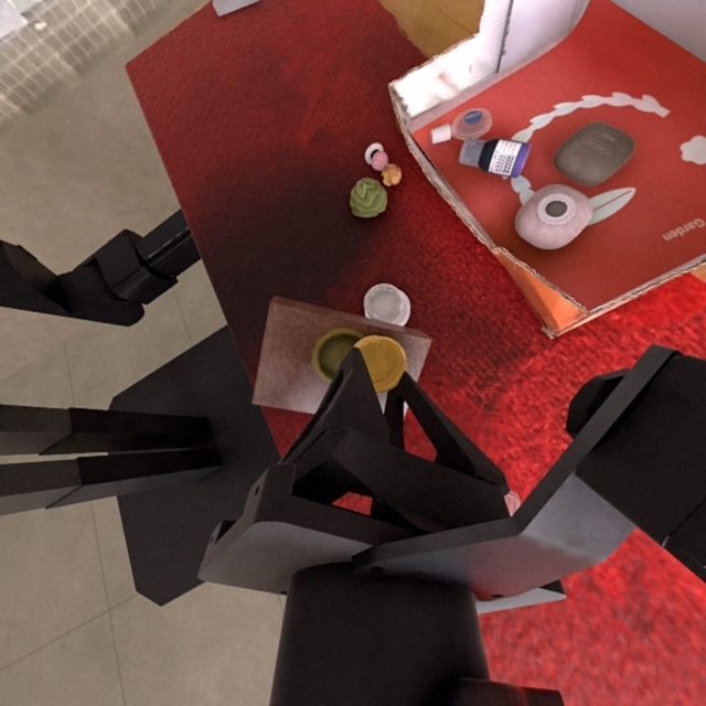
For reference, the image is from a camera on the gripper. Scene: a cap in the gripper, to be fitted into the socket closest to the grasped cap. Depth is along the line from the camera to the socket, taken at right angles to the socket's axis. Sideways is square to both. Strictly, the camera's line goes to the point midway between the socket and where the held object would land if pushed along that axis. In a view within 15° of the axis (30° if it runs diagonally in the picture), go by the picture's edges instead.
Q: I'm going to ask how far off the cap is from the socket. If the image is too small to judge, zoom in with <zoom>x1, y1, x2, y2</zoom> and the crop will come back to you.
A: <zoom>310, 260, 500, 450</zoom>
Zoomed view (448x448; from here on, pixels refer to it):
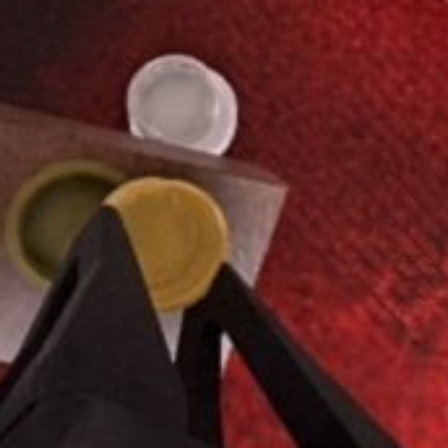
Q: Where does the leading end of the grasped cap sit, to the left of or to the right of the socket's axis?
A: right
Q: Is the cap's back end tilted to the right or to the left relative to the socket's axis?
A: right
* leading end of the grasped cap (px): (147, 236)
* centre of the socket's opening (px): (78, 231)
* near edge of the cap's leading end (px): (125, 182)
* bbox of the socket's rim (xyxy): [16, 172, 138, 286]
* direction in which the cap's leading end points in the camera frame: [-0.25, -0.19, 0.95]
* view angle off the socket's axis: 21°
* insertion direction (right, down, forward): [-0.13, -0.32, 0.94]
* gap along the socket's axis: 12.9 mm
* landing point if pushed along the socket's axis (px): (138, 219)
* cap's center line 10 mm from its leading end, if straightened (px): (155, 250)
